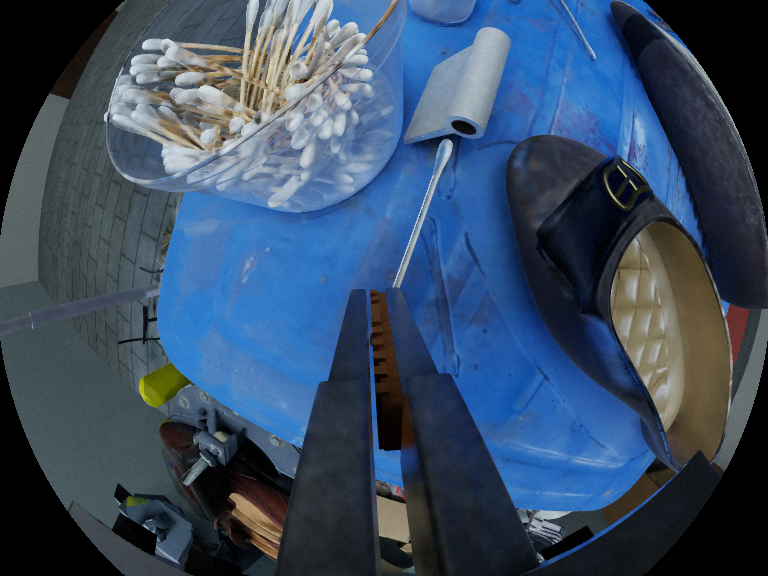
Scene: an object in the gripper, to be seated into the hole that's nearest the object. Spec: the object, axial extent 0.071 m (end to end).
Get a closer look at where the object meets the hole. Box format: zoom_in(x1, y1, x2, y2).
zoom_in(380, 90, 500, 210)
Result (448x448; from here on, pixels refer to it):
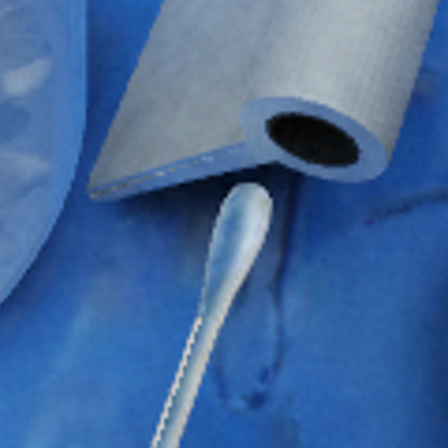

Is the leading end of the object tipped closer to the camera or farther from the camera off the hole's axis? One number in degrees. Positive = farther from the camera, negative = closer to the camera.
9

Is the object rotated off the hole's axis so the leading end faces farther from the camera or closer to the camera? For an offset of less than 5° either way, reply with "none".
farther

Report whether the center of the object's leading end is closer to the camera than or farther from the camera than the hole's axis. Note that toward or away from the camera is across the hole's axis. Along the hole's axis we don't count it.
farther

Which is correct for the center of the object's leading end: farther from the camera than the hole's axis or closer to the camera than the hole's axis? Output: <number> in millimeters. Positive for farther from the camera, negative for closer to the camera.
8.1

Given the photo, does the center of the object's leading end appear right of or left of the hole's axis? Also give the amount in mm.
3.3 mm left
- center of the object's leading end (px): (254, 188)
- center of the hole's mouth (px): (312, 140)
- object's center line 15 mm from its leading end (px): (208, 322)
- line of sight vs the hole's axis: 61°
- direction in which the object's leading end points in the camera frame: [0.34, -0.94, 0.00]
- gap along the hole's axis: 2.6 mm
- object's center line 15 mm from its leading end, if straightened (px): (201, 331)
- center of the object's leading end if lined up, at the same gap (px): (304, 164)
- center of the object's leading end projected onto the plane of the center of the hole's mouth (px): (262, 165)
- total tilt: 10°
